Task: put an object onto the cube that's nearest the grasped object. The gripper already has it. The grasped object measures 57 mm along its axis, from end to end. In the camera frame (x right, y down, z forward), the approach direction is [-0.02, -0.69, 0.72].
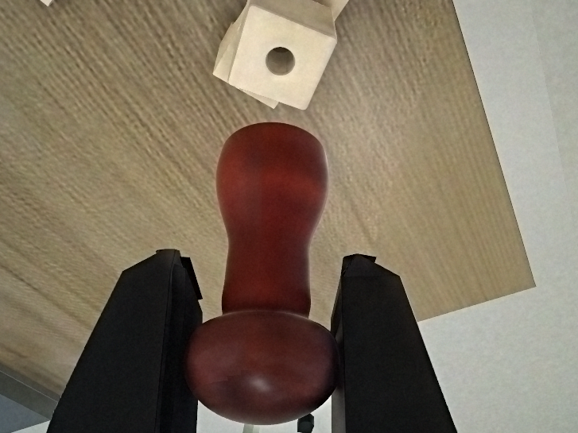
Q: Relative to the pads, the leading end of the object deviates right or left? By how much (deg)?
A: right, 2°

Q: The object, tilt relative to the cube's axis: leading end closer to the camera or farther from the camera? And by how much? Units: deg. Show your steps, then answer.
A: If it were straight, the object would be seen about 35° from end-on
It's seen about 51° from end-on
Its back end leans 51 - 35 = 16° farther from the camera, so its leading end points closer to the camera
So: closer, 16°

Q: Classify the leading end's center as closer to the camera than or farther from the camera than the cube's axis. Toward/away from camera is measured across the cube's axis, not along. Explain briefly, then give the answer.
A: Leading end at x=274, y=156, cube at x=280, y=62
Gap along the axis ≈ 65.5 mm
Pushed straight on, it lands at x=278, y=39
Its miss has a component of 23.2 px closer to the camera
Scale that way ≈ 2.94 px/mm
Offset = 23.2 / 2.94 = 7.9 mm
So: closer
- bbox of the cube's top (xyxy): [224, 3, 339, 112]
